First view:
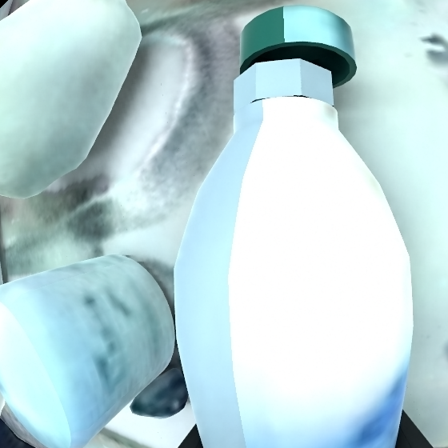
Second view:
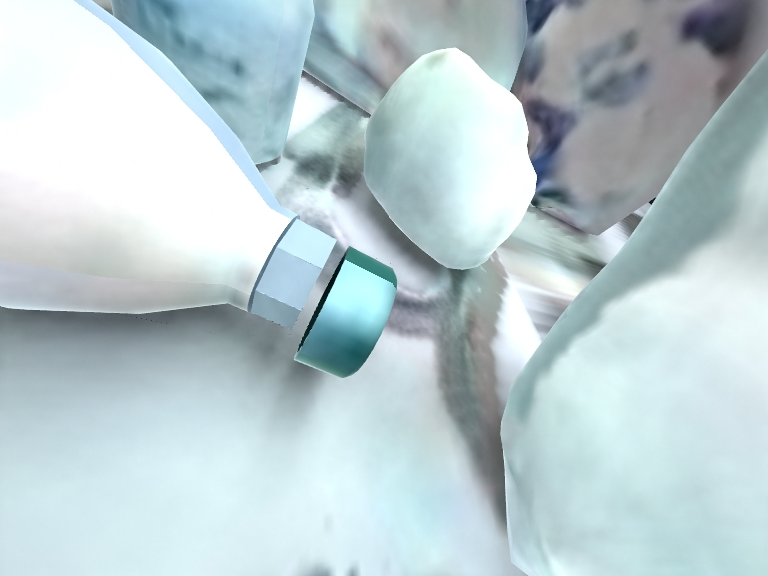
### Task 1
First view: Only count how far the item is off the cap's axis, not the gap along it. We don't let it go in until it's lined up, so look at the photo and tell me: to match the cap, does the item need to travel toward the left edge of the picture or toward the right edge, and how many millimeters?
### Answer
Toward the right edge, 4 mm

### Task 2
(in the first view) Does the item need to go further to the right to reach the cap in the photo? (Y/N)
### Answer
Y
